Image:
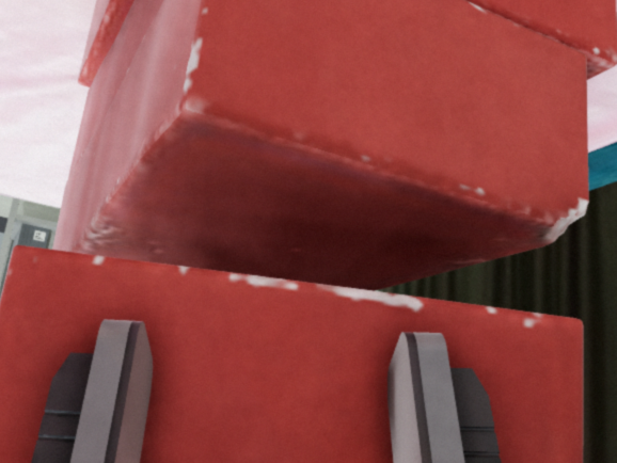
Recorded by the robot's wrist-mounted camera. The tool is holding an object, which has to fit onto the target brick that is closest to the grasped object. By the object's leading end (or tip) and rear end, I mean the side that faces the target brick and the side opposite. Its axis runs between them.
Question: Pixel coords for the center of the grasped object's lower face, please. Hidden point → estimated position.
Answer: (280, 342)
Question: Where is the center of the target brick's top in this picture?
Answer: (232, 267)
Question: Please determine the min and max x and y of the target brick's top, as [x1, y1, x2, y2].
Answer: [43, 109, 605, 324]
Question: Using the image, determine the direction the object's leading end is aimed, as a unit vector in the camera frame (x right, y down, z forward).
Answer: [0.13, -0.95, 0.29]
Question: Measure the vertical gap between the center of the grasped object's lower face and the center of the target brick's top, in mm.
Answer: 25.3 mm
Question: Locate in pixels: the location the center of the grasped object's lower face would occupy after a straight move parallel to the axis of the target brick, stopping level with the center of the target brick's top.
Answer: (288, 275)
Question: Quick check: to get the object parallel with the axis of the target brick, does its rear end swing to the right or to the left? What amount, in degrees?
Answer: 0 deg
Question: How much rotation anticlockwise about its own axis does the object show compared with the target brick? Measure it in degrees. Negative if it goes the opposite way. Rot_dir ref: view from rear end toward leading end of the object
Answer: 22
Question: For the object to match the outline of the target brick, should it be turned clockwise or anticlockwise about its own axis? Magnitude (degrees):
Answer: clockwise, 22 deg
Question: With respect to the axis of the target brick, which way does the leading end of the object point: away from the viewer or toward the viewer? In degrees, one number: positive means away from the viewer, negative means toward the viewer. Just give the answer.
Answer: -1
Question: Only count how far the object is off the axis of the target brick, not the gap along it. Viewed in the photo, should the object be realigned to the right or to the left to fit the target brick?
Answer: Left
